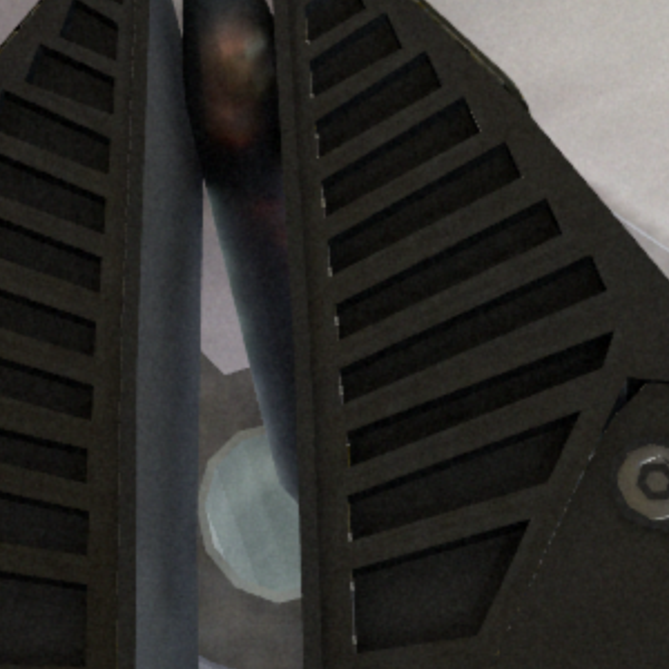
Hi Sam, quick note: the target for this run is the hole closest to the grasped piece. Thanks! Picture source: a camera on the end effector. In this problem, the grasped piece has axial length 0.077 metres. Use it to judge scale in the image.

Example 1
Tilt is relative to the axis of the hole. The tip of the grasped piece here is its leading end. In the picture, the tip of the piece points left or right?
left

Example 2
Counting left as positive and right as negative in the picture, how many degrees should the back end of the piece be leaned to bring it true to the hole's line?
2°

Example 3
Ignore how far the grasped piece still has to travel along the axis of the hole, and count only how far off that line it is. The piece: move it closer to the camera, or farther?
Closer

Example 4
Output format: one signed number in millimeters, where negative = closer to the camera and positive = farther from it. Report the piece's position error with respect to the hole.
2

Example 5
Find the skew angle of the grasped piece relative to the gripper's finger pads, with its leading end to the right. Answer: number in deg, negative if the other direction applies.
0

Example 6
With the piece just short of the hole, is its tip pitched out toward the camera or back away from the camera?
Out toward the camera

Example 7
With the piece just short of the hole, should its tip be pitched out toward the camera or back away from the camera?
Back away from the camera

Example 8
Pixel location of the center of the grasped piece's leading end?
[324, 467]

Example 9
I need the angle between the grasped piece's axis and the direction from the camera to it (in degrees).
31

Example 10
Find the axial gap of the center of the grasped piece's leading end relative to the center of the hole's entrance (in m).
0.002

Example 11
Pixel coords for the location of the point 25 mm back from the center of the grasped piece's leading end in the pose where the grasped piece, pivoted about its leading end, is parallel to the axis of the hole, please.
[290, 343]

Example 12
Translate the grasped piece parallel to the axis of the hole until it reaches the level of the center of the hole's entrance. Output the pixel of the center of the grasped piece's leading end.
[327, 477]

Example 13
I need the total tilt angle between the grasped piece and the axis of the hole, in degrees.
5
